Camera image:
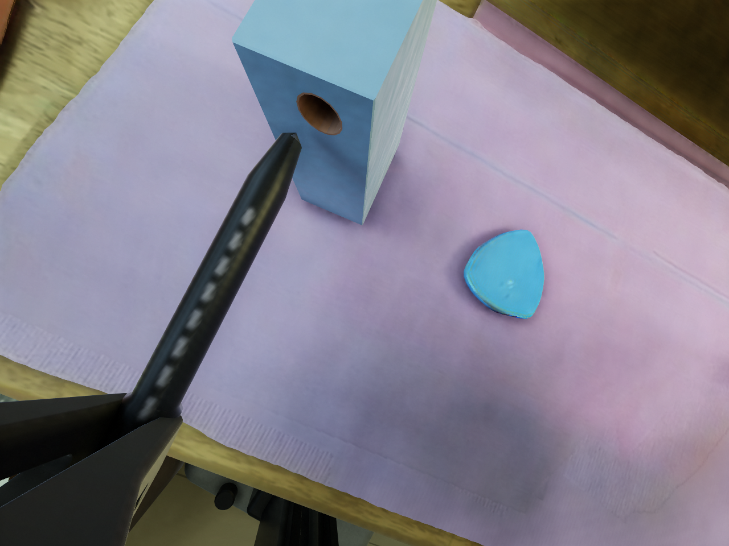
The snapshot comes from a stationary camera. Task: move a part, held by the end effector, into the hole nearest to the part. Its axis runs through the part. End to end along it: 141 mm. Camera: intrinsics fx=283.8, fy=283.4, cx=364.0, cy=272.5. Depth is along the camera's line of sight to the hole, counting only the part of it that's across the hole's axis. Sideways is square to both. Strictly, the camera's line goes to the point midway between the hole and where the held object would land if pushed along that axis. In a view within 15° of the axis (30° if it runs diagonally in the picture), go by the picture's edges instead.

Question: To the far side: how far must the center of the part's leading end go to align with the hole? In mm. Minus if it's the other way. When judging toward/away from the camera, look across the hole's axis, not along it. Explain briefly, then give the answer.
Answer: Leading end at [296, 132], hole at [319, 115]
Gap along the axis ≈ 3.6 mm
Pushed straight in, it lands at [302, 121]
Its miss has a component of 15.1 px to the far side
Scale that way ≈ 2.02 px/mm
Offset = 15.1 / 2.02 = 7.5 mm
Answer: -7.5

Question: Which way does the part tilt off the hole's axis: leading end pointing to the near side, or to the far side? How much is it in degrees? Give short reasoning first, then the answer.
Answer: If it were straight, the part would be seen about 63° from end-on
It's seen about 67° from end-on
Its tail end leans 67 - 63 = 4° to the far side, so its leading end points to the near side
Answer: 4 deg to the near side
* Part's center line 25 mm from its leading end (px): [253, 214]
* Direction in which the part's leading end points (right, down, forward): [0.43, -0.90, 0.10]
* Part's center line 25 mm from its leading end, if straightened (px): [253, 213]
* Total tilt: 4 deg
